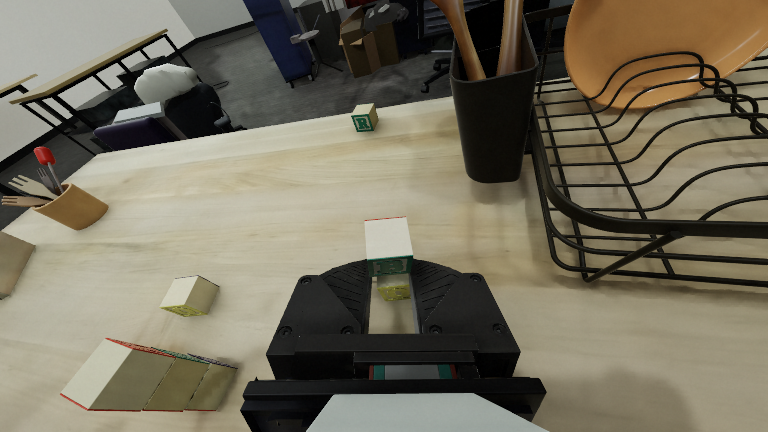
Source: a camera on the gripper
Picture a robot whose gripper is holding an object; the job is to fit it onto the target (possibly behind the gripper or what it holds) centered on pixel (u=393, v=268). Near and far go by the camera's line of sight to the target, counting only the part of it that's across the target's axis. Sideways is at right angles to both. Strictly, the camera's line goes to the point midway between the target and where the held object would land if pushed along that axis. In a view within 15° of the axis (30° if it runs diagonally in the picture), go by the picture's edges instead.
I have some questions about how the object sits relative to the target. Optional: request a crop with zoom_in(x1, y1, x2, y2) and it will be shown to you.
zoom_in(320, 210, 420, 310)
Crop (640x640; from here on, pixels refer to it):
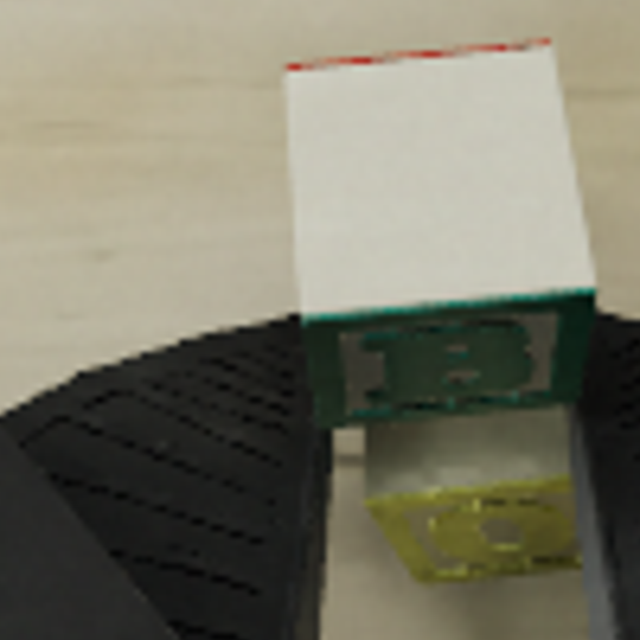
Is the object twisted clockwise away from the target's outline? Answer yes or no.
No
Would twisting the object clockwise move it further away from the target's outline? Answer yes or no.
No
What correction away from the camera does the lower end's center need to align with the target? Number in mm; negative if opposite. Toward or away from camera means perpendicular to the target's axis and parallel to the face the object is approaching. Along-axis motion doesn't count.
0
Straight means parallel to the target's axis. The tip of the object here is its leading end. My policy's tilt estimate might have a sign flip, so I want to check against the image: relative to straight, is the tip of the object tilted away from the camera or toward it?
The tip is tilted away from the camera.
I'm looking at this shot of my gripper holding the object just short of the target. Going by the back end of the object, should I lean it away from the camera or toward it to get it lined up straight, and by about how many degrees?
Away from the camera, 9°
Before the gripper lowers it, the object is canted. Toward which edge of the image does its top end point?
Right
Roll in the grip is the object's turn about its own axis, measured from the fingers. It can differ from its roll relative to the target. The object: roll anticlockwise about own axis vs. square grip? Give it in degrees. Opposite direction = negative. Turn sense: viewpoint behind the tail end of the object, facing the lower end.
5
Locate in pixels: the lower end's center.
(434, 295)
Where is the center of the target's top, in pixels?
(473, 376)
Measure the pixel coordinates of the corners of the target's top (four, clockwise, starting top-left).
(361, 287), (578, 257), (599, 477), (360, 504)
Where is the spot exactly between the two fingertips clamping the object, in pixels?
(439, 297)
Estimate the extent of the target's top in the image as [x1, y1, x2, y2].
[360, 257, 599, 504]
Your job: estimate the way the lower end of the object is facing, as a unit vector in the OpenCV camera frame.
[0.02, 0.56, 0.83]
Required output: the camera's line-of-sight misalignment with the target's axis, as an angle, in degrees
29°
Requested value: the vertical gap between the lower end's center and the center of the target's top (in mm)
20 mm
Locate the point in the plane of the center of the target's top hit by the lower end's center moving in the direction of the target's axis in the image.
(471, 374)
